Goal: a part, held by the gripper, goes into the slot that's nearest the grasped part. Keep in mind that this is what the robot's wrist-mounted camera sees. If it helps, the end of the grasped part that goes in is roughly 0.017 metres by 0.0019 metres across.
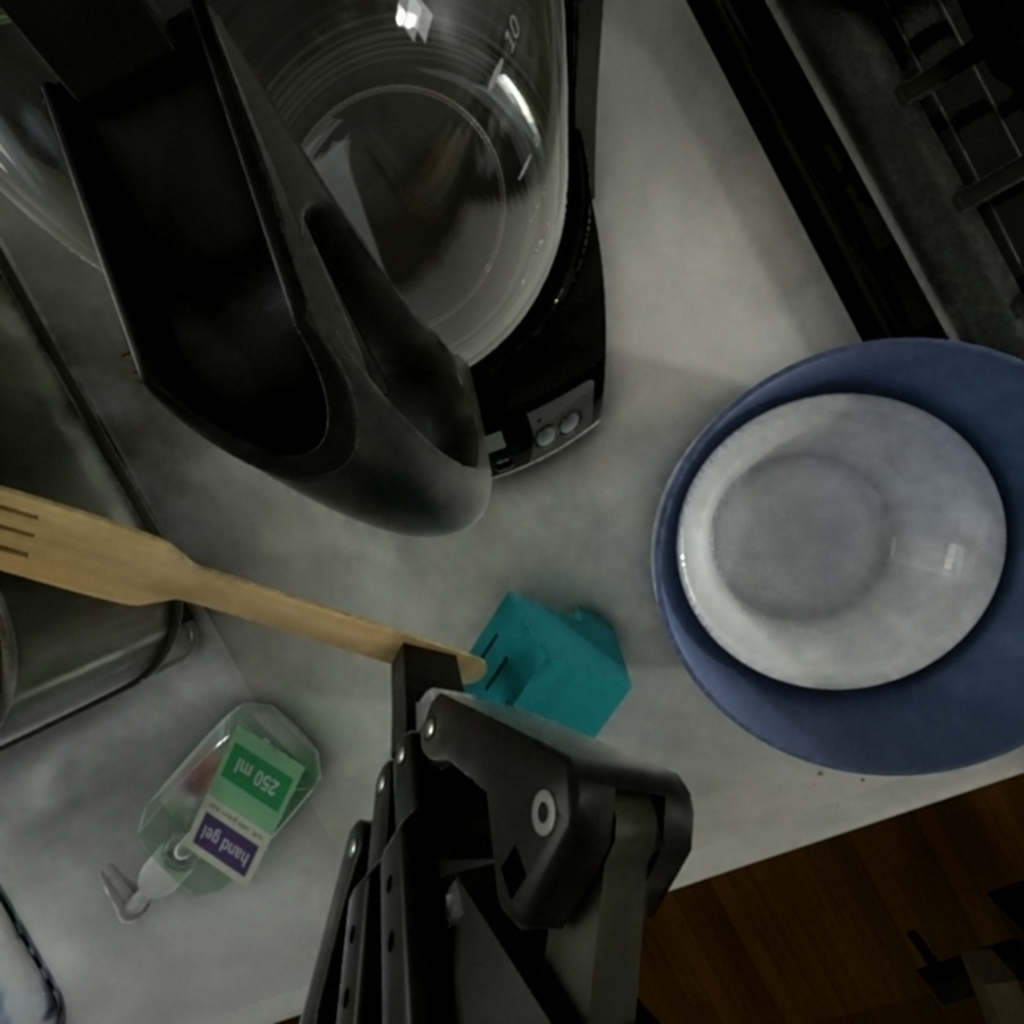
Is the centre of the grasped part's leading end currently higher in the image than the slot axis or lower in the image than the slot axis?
lower
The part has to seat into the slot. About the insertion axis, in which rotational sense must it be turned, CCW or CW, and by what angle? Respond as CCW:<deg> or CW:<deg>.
CCW:15
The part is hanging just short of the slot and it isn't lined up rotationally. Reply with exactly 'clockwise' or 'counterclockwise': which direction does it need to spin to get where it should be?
counterclockwise
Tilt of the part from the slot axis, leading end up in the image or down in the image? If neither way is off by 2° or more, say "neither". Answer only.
neither
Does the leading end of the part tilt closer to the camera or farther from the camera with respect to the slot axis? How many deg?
farther, 1°
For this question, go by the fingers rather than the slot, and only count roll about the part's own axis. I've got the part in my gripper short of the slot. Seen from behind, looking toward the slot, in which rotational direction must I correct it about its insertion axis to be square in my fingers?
Counter-clockwise
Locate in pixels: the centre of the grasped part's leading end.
(483,675)
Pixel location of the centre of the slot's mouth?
(496,673)
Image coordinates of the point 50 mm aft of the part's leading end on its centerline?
(369,640)
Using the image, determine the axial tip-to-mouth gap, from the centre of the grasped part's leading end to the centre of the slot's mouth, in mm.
6 mm
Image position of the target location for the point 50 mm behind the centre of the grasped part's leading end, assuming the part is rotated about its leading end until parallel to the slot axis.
(368,641)
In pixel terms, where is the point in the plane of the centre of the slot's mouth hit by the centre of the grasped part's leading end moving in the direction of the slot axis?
(494,678)
